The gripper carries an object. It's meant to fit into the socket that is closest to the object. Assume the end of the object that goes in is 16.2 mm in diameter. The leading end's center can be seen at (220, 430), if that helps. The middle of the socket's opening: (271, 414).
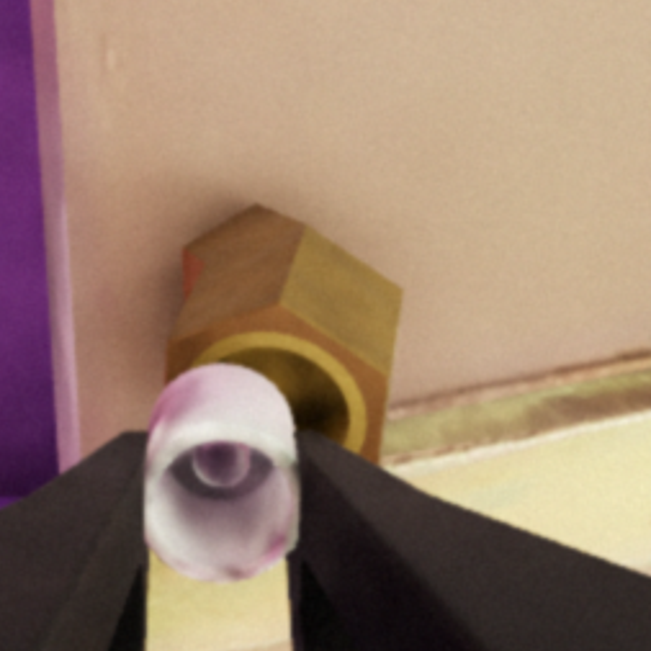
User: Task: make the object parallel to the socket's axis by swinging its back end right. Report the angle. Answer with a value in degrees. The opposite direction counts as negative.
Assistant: -9
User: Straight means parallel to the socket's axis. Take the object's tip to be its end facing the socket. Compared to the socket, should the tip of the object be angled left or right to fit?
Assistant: Right.
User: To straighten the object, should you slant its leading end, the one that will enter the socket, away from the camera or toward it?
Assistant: toward
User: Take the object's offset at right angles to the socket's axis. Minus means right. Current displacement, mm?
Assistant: 5 mm
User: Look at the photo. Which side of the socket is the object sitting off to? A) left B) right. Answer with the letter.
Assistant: A
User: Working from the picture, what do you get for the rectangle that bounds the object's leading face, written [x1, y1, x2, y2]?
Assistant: [148, 362, 292, 496]
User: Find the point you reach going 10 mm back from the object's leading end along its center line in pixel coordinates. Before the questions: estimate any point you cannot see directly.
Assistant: (221, 471)
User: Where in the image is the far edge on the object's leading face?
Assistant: (202, 495)
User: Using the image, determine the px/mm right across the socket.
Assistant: 8.9
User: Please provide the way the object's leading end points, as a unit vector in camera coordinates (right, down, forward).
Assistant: [-0.02, -0.21, 0.98]
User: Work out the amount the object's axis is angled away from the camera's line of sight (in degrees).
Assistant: 24
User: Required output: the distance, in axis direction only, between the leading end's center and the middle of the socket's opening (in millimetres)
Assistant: 4
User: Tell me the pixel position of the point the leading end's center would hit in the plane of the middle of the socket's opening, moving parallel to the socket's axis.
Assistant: (229, 408)
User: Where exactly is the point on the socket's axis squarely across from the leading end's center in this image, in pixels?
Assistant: (264, 436)
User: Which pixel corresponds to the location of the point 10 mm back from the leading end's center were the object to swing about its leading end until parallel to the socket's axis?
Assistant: (199, 487)
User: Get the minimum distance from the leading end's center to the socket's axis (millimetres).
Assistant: 5
